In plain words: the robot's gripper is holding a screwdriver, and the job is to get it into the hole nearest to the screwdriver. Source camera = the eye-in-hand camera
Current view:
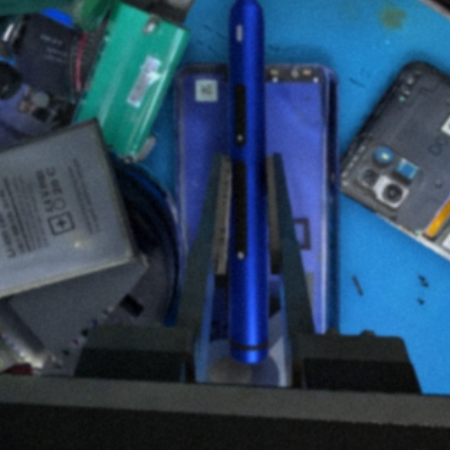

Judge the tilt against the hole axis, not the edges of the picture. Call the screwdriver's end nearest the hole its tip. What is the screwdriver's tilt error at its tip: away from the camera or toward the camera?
The tip is off by 13° toward the camera.
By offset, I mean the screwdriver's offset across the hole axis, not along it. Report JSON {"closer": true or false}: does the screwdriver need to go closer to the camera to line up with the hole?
{"closer": true}
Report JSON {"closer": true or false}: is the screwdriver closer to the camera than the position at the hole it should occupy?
{"closer": false}
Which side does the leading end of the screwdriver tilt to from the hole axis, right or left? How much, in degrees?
Left, 1°
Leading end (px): [249, 356]
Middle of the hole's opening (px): [230, 372]
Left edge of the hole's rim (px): [209, 372]
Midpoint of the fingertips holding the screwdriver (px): [247, 166]
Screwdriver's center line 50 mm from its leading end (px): [248, 230]
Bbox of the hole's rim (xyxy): [209, 357, 251, 389]
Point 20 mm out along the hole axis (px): [229, 326]
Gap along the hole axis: 4 mm
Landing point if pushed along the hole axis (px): [249, 365]
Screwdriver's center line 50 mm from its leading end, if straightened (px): [247, 240]
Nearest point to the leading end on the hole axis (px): [230, 363]
